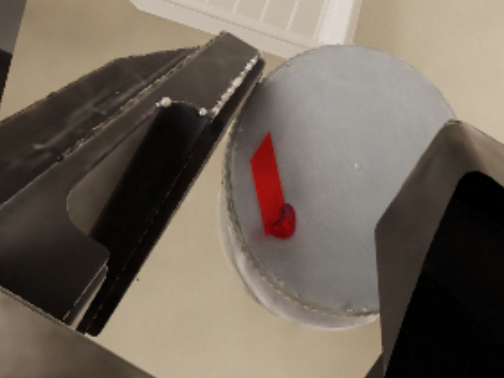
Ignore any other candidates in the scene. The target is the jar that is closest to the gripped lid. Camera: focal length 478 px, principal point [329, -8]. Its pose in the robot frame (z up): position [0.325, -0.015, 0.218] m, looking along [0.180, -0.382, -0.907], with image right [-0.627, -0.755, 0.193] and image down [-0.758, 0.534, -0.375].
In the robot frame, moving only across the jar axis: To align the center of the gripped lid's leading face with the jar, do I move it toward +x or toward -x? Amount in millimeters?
-x, 6.0 mm

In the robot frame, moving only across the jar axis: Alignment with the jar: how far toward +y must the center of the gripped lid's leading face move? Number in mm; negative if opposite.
5.1

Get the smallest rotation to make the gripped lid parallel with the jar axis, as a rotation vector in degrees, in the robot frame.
[-3, 1, 0]

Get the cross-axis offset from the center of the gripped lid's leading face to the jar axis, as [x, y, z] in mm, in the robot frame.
[-6.0, 5.1, 0.0]

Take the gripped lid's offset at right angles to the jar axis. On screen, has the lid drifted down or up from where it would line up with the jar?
Up

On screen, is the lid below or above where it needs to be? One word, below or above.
above

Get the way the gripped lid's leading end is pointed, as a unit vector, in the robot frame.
[0.02, 0.04, -1.00]
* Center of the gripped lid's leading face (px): [344, 168]
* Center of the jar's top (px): [339, 209]
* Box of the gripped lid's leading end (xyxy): [221, 52, 455, 311]
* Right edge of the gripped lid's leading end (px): [454, 169]
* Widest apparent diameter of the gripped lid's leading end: 259 px
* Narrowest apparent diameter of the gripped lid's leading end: 233 px
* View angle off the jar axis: 12°
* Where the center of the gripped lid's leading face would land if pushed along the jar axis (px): [340, 169]
